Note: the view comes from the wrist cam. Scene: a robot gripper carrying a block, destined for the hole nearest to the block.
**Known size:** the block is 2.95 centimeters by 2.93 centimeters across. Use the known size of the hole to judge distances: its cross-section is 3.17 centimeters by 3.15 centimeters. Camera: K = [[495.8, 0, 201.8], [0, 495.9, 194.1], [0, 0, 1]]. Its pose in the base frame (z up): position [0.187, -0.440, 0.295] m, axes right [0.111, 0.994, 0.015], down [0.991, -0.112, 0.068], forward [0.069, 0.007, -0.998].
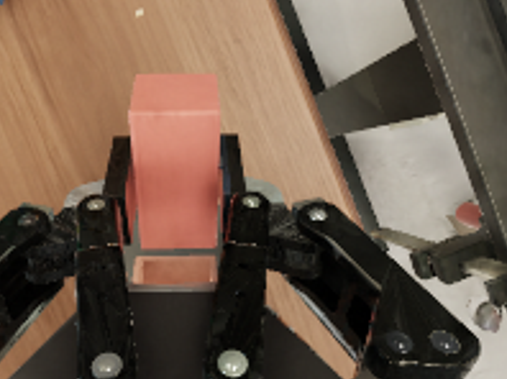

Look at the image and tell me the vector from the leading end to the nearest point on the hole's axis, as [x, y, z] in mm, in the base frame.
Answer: [5.8, -3.0, 8.9]
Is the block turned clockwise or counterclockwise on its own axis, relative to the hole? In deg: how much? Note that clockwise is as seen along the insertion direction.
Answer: Counterclockwise, 1 deg
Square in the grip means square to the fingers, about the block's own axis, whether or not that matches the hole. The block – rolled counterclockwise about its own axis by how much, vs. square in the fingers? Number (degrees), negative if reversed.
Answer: 0
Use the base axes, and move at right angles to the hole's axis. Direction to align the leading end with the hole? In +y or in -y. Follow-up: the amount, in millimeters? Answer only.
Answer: -y, 3 mm
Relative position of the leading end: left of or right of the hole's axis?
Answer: Right
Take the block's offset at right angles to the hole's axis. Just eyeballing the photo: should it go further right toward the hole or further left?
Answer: It should go further left.
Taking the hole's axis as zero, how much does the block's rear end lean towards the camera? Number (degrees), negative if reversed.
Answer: 0
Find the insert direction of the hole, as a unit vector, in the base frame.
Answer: [0.82, -0.09, -0.56]
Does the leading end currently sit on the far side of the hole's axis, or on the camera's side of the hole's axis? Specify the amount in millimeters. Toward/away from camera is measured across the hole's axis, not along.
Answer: Far side, 11 mm
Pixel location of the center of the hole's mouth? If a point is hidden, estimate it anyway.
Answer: [174, 286]
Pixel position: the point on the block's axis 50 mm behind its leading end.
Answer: [175, 117]
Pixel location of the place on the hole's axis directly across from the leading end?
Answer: [172, 243]
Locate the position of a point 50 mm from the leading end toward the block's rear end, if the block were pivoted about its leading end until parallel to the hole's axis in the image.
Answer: [175, 117]
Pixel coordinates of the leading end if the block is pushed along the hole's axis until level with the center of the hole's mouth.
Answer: [180, 267]
